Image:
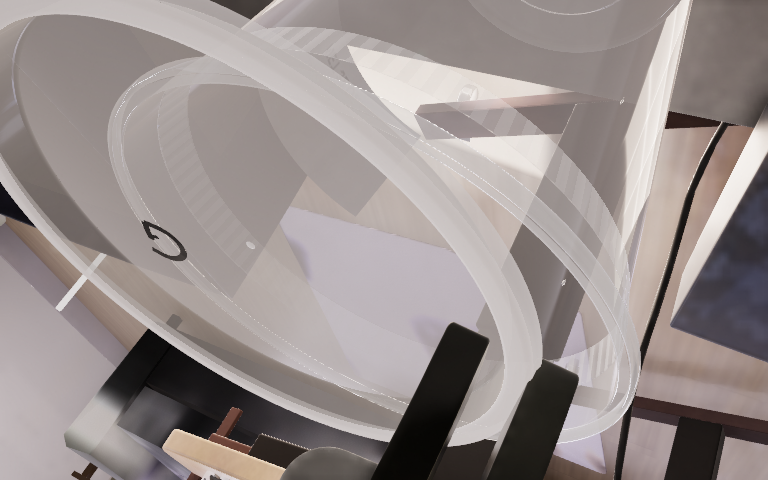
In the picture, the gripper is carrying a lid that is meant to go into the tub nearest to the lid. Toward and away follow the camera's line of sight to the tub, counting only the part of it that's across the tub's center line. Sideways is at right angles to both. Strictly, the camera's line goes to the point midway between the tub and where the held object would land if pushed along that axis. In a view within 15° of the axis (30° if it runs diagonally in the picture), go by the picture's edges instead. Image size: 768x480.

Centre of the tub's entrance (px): [349, 294]
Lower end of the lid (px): [252, 243]
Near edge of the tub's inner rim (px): [461, 174]
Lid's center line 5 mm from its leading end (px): [237, 262]
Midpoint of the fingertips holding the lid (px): [505, 373]
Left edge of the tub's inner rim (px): [123, 146]
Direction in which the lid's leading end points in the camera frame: [0.44, -0.72, 0.54]
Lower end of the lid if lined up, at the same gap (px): [334, 319]
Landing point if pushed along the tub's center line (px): [269, 219]
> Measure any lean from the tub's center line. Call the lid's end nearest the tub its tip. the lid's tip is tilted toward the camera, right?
no
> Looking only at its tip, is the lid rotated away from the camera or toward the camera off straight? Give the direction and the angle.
Away from the camera, 3°
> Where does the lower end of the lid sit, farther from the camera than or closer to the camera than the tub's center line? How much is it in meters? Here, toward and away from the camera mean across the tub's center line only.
Closer, 0.0093 m
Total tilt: 3 degrees
